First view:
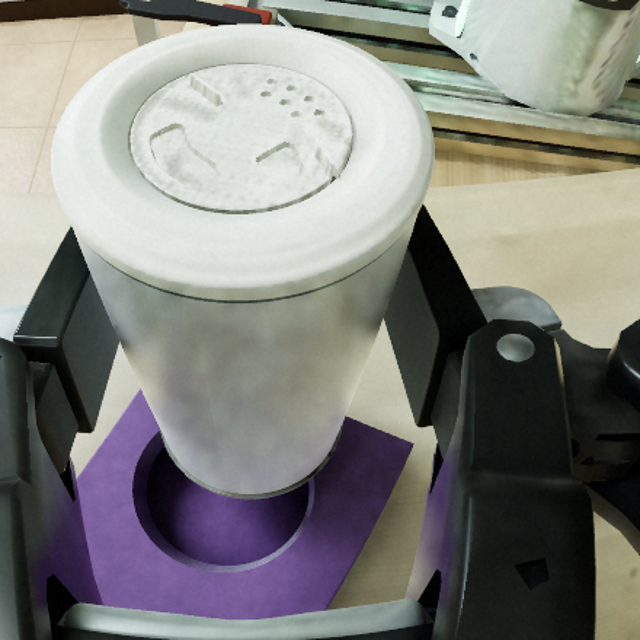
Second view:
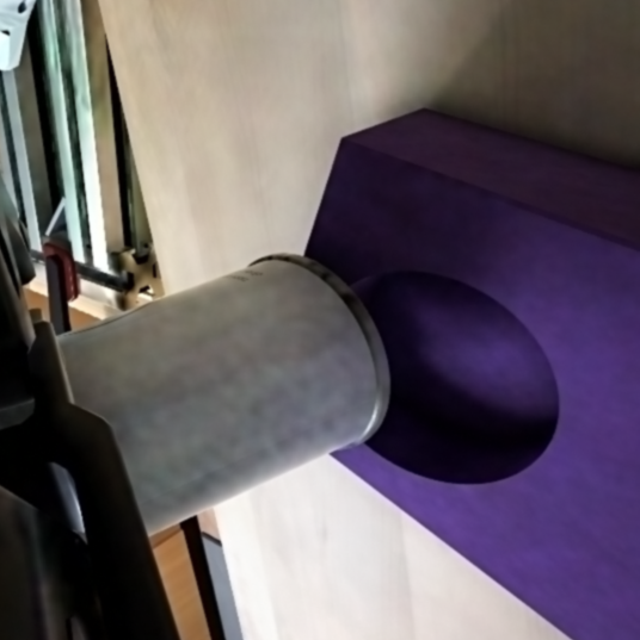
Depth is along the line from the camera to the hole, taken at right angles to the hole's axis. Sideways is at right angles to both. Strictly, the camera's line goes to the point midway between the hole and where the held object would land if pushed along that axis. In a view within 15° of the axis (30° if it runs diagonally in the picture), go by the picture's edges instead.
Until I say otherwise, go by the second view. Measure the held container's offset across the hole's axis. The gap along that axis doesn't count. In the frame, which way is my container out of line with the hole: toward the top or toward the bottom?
top
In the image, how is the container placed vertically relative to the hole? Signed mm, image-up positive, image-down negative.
+19.3 mm
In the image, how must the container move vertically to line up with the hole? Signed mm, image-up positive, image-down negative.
-19.3 mm
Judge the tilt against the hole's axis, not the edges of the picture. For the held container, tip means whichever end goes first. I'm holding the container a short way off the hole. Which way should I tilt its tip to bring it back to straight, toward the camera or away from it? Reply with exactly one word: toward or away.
away
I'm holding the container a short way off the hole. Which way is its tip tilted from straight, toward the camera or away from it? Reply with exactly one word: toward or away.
toward
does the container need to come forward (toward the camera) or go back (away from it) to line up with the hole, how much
forward, 13.4 mm
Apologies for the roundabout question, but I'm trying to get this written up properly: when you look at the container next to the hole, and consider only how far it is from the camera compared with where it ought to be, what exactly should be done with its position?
Move it closer to the camera
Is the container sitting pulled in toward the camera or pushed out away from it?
Pushed out away from the camera, 13.4 mm.
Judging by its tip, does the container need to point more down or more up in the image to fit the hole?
up
